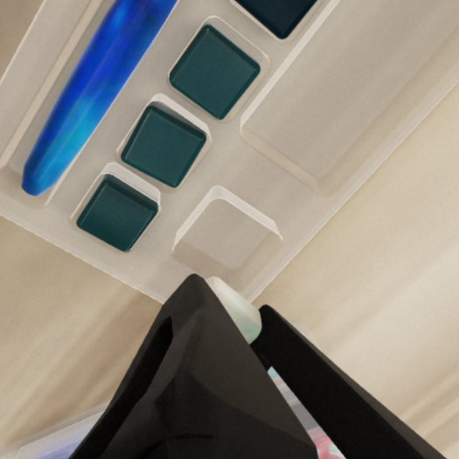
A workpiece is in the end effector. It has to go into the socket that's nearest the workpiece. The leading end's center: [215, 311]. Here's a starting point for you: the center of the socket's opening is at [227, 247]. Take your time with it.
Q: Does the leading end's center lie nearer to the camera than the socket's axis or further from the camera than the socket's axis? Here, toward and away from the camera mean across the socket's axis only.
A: Further

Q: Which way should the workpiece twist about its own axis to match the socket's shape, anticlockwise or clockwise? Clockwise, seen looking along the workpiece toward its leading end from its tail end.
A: Anticlockwise

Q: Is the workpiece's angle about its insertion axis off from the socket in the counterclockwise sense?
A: No.

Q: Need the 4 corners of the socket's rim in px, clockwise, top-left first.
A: [216, 194], [287, 241], [237, 295], [167, 254]

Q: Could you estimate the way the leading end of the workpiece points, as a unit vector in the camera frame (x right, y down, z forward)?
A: [-0.05, -0.48, 0.88]

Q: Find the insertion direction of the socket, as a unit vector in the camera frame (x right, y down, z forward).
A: [-0.05, -0.46, 0.89]

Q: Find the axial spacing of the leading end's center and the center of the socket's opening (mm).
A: 30

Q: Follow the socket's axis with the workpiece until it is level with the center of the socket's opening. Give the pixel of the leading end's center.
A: [213, 253]
